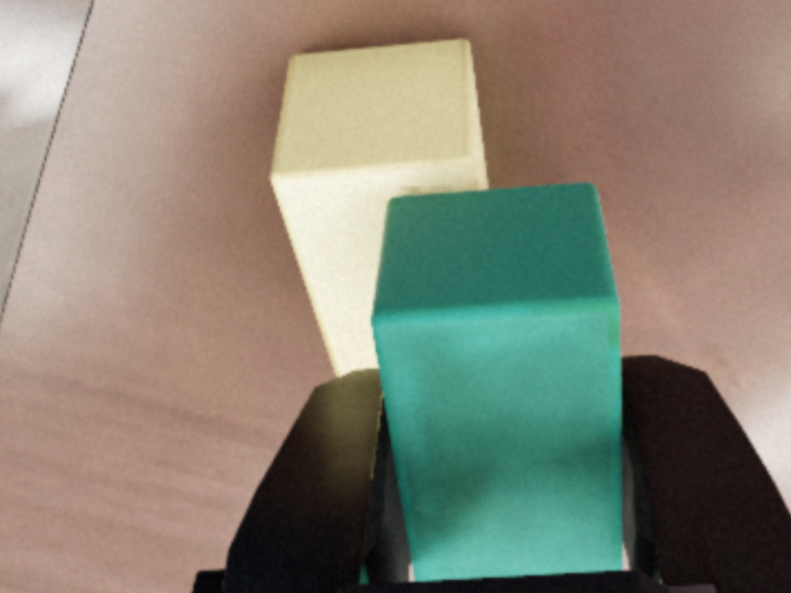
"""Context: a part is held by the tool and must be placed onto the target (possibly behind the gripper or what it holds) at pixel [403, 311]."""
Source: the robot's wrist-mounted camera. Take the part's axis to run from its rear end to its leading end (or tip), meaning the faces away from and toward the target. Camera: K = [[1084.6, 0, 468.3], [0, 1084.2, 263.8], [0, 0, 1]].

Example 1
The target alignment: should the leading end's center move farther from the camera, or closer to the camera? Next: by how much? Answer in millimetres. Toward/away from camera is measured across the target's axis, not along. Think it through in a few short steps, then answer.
Leading end at (505, 359), target at (403, 311)
Gap along the axis ≈ 9.0 mm
Pushed straight on, it lands at (503, 313)
Its miss has a component of 2.7 px farther from the camera
Scale that way ≈ 4.09 px/mm
Offset = 2.7 / 4.09 = 0.7 mm
Answer: Closer, 0.7 mm

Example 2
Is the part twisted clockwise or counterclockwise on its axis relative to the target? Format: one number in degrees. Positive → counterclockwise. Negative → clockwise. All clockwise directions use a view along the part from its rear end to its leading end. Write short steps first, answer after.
Across its leading end, its midline runs from (410, 365) to (601, 352)
Matched to the target, that would run from (410, 367) to (601, 351)
So it's rolled about 1° clockwise
Answer: -1

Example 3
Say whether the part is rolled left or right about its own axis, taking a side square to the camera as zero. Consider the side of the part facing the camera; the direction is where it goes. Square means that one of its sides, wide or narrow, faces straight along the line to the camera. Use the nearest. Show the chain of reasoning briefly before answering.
Across its leading end, its midline runs from (410, 365) to (601, 352)
Square to the camera, that would run from (410, 363) to (601, 355)
So it's rolled about 2° left
Answer: Left

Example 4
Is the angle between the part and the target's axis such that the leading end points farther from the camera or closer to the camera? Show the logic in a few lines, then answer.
Leading end at (505, 359)
20 mm back along its center line: (509, 450)
If it were straight, that would be at (509, 473)
The difference has a component of 18.8 px closer to the camera
At about 3.94 px/mm, that's 18.8 / 3.94 = 4.8 mm
Its rear end leans asin(4.8 / 20) = 14° that way, so its leading end points farther from the camera
Answer: Farther

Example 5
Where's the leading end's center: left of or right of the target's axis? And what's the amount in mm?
Right, 15.7 mm

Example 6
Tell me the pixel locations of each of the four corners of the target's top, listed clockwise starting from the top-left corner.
(265, 175), (475, 157), (510, 416), (349, 426)

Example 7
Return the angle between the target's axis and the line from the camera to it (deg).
50°
